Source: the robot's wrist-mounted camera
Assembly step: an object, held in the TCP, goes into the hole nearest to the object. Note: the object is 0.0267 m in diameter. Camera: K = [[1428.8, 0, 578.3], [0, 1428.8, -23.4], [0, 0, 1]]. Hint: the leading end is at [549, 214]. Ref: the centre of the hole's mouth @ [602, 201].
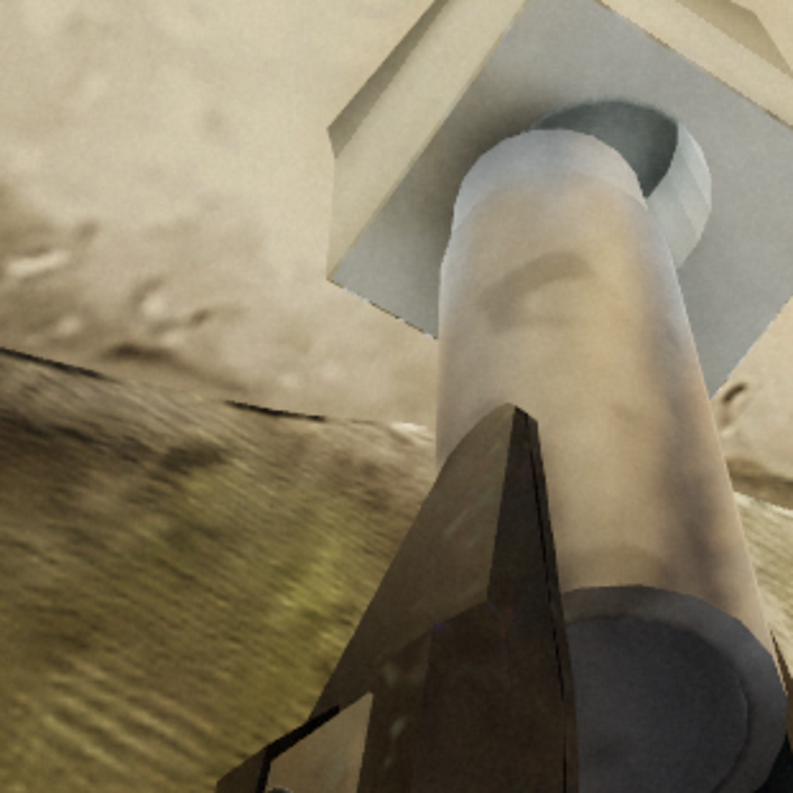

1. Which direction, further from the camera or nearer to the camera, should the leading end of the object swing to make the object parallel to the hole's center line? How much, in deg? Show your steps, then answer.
If it were straight, the object would be seen about 26° from end-on
It's seen about 29° from end-on
Its rear end leans 29 - 26 = 3° further from the camera, so its leading end points nearer to the camera
=> 3° further
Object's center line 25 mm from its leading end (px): [562, 327]
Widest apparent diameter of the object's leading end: 190 px
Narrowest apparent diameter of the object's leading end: 167 px
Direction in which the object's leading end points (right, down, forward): [-0.07, -0.33, 0.94]
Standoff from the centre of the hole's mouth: 2.8 mm
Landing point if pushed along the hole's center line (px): [547, 205]
